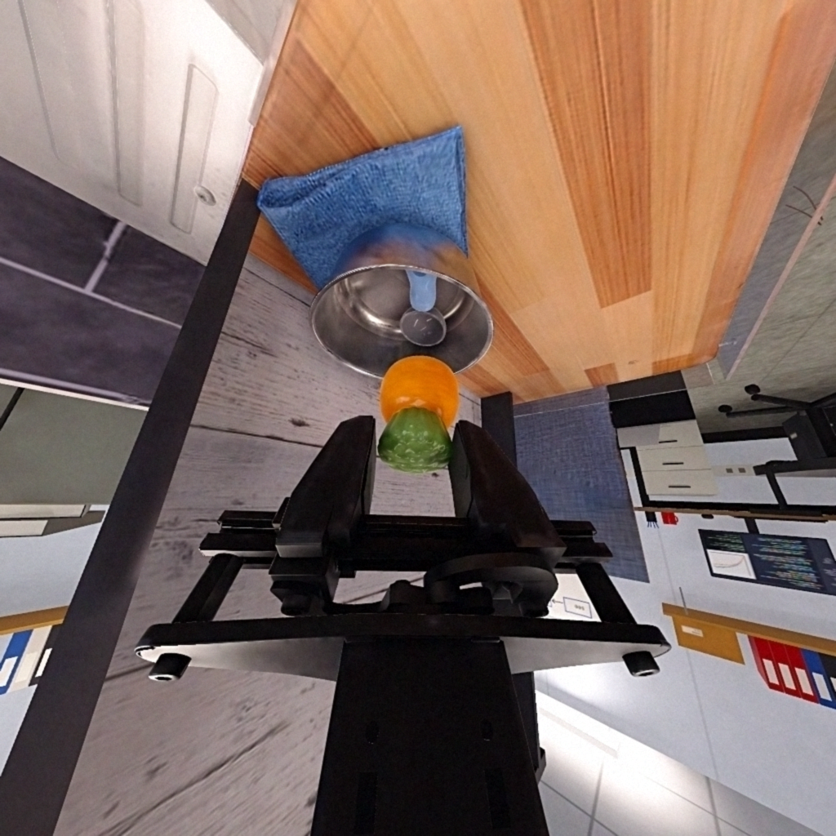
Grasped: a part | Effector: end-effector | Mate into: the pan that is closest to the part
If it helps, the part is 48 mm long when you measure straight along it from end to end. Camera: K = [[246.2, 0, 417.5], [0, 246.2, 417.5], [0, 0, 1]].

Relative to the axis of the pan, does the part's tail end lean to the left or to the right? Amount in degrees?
1 deg left
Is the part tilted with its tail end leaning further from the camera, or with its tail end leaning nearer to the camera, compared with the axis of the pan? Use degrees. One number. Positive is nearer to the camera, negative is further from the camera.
+22
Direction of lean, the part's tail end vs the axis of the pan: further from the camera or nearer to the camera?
nearer
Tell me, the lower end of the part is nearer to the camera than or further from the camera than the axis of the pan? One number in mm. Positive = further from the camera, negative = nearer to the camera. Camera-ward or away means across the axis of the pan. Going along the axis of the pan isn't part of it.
-23.2
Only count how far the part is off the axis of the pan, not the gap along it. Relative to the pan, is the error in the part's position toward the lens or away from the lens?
Toward the lens
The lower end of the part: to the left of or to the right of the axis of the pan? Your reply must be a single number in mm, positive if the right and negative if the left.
+10.6
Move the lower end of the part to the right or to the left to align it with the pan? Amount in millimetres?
10.6 mm left
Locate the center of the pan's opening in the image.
(403, 342)
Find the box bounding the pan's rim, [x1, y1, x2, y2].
[314, 270, 489, 380]
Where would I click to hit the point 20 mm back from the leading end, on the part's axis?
(418, 410)
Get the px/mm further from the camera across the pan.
0.9
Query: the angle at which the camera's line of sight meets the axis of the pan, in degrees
55
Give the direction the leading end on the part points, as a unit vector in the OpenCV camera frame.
[0.03, -0.76, 0.65]
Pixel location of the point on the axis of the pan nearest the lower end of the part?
(400, 398)
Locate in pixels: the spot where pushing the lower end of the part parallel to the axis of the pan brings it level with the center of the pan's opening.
(422, 319)
